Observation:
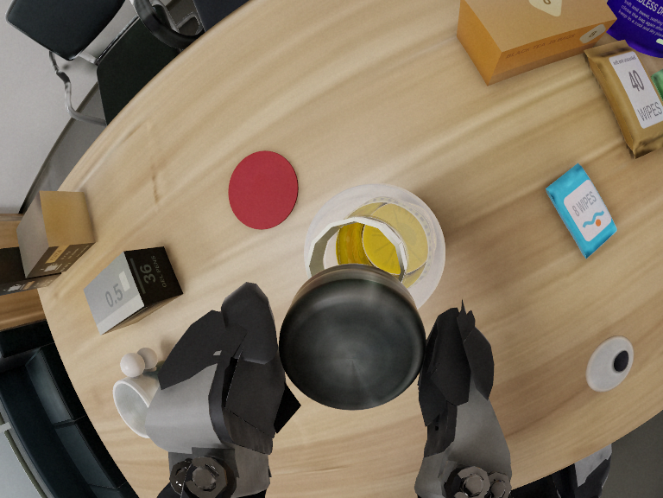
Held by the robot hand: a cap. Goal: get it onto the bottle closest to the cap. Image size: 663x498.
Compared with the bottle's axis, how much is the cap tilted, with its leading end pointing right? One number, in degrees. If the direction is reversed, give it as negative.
-12
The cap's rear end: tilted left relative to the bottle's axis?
no
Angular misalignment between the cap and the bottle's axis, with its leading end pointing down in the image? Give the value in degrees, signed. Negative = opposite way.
-8
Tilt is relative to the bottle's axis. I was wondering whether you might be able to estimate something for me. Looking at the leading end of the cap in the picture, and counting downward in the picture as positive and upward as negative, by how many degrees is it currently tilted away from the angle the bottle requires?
-8°
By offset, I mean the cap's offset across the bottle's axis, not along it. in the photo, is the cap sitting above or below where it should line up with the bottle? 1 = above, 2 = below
2
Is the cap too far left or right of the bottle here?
right
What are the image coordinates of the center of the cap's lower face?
(353, 325)
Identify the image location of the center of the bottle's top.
(353, 268)
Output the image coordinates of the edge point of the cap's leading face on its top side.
(353, 262)
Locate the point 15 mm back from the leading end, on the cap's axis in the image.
(352, 349)
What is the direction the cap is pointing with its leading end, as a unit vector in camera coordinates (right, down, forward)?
[0.07, -0.22, 0.97]
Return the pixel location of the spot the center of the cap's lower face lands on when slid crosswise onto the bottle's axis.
(344, 274)
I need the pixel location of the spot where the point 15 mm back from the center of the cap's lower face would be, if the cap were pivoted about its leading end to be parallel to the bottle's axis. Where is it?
(341, 342)
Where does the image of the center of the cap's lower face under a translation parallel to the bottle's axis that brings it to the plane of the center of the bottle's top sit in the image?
(361, 314)
